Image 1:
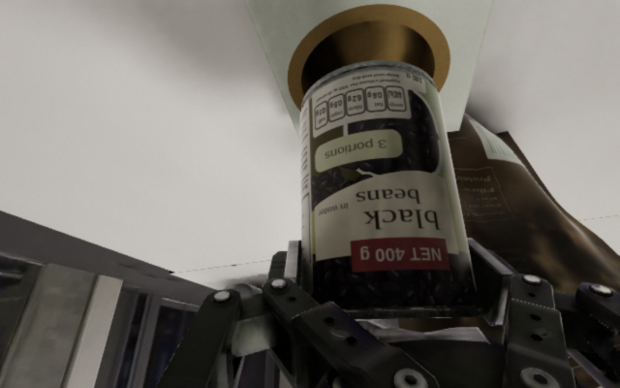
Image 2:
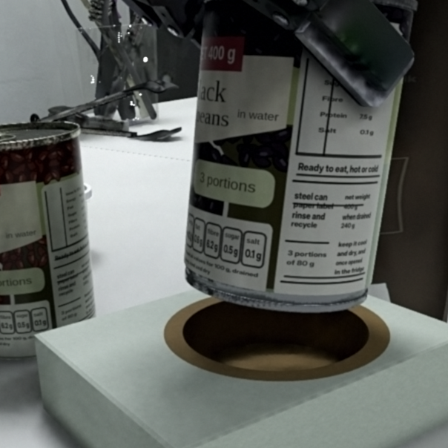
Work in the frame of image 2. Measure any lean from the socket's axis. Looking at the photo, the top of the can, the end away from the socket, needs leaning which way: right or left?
left
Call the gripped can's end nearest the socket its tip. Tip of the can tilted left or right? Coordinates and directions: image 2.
Left
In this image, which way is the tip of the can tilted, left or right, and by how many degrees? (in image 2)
Left, 7 degrees
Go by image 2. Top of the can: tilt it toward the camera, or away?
Toward
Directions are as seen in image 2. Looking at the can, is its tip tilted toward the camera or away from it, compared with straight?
toward
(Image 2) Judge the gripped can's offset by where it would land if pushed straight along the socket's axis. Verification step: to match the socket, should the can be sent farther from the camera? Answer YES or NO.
YES
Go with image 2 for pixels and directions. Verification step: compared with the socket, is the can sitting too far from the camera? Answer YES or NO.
NO
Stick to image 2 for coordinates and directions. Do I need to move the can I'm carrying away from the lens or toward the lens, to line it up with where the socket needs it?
I need to move it away from the lens.
